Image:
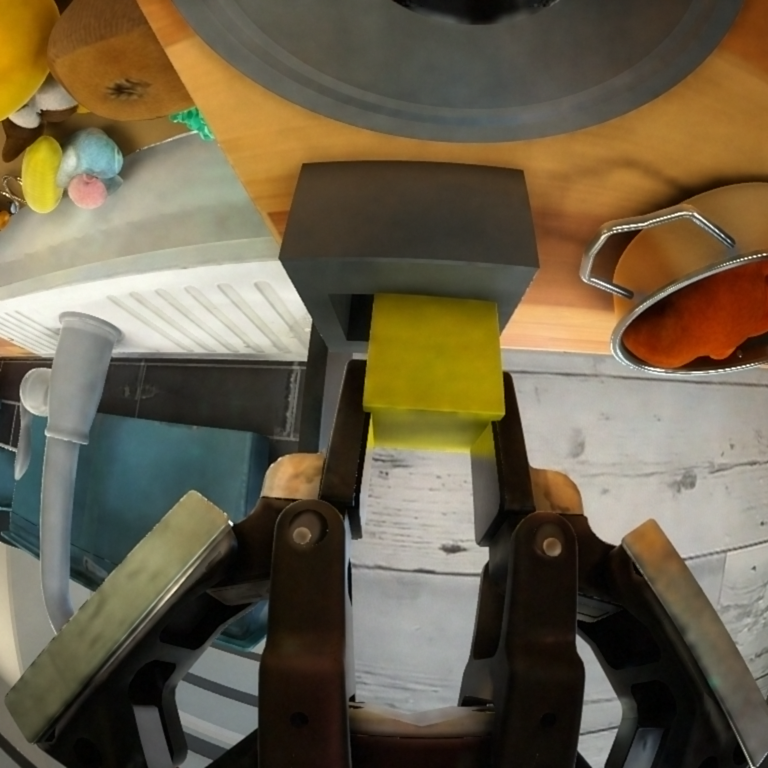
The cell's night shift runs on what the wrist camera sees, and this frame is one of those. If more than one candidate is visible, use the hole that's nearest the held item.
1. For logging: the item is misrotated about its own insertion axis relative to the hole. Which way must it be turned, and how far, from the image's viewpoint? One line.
counterclockwise 3 degrees
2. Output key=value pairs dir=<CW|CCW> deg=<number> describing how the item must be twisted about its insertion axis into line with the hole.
dir=CCW deg=3
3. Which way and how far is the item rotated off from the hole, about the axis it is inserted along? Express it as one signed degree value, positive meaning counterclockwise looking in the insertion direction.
-3°
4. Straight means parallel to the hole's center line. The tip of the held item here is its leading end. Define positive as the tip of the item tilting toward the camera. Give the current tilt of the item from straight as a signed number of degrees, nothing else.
-10
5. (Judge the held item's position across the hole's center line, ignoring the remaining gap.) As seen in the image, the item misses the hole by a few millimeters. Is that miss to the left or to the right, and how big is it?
To the right, 9.8 mm
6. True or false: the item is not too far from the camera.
True
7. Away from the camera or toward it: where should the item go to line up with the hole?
Away from it
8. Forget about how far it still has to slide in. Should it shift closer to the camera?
No
